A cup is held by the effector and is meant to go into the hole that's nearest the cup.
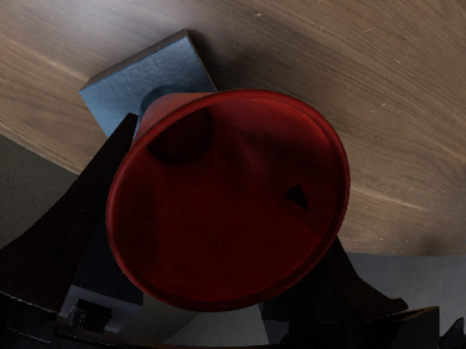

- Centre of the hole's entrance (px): [172, 116]
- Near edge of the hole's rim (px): [172, 83]
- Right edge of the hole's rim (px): [207, 115]
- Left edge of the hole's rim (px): [138, 116]
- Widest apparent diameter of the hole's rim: 69 px
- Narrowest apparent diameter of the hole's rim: 62 px
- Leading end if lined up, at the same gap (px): [173, 137]
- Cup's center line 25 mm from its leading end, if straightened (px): [177, 146]
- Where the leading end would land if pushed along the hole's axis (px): [176, 108]
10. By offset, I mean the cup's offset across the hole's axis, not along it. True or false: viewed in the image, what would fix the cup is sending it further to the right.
False
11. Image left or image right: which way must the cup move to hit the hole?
Image left
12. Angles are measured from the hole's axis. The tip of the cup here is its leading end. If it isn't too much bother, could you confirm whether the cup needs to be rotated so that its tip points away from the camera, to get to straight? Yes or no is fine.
No
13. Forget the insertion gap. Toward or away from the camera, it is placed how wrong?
Too much toward the camera
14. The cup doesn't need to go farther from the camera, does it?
Yes, it does.
